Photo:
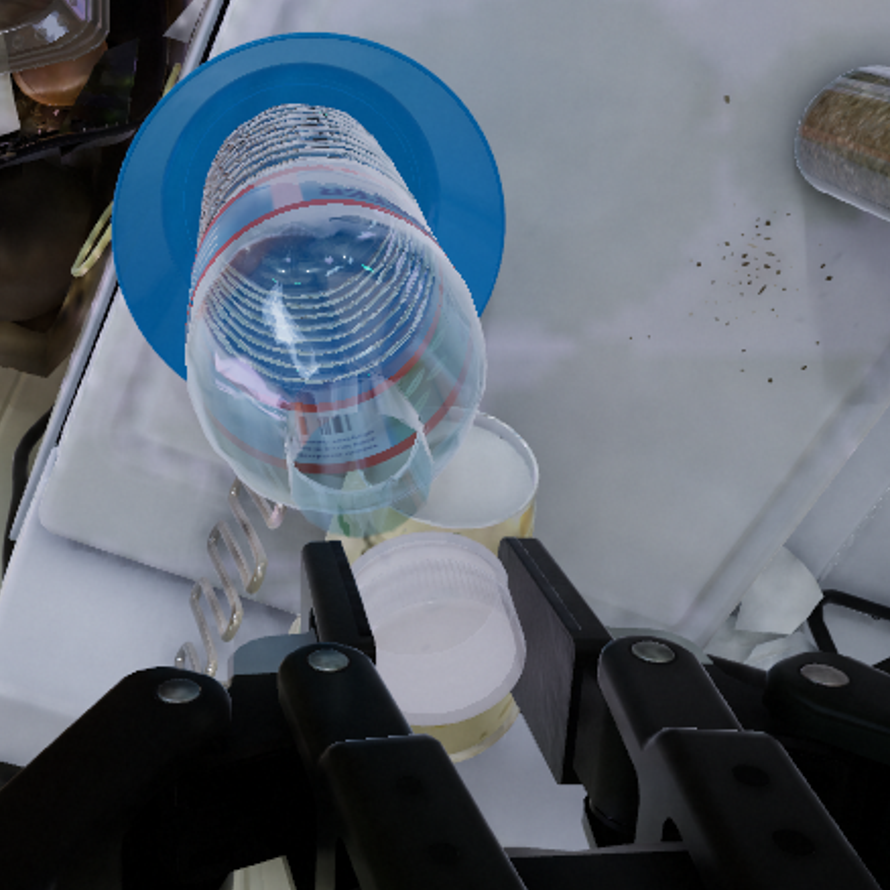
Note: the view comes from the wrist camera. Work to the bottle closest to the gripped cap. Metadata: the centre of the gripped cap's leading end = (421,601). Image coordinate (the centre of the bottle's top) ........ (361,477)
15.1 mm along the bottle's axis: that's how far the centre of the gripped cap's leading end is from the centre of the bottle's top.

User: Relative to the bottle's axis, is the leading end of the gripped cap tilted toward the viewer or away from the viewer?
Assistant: Toward
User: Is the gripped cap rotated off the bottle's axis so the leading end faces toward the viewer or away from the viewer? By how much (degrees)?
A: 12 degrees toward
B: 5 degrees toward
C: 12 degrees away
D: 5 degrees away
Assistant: B
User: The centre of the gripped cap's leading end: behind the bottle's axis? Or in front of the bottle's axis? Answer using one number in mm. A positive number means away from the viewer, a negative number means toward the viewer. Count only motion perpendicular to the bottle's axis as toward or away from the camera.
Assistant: 16.5
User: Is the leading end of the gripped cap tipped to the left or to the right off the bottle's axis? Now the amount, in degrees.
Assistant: Right, 1 degree
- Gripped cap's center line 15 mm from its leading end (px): (438,668)
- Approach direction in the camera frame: [-0.03, -0.44, 0.90]
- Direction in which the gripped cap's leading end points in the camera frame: [-0.03, -0.53, 0.85]
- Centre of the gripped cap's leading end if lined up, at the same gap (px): (373,524)
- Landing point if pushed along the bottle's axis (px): (406,550)
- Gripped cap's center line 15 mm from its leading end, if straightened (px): (439,660)
